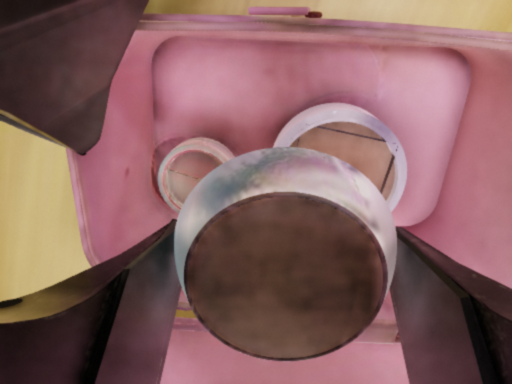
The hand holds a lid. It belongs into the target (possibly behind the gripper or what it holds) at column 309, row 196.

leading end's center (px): (283, 253)
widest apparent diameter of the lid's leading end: 223 px
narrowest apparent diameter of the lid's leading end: 191 px
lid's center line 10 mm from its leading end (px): (283, 270)
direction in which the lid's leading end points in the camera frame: [0.05, -0.39, 0.92]
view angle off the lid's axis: 32 degrees
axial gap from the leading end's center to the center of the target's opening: 21.8 mm
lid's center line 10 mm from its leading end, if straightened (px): (283, 270)
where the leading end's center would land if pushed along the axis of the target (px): (283, 224)

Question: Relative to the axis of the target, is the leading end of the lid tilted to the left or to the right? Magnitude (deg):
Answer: left, 1 degree

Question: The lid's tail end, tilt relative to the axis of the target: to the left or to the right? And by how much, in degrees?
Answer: right, 1 degree

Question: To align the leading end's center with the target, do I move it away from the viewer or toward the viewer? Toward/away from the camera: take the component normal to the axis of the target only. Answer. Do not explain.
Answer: toward
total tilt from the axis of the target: 1 degree
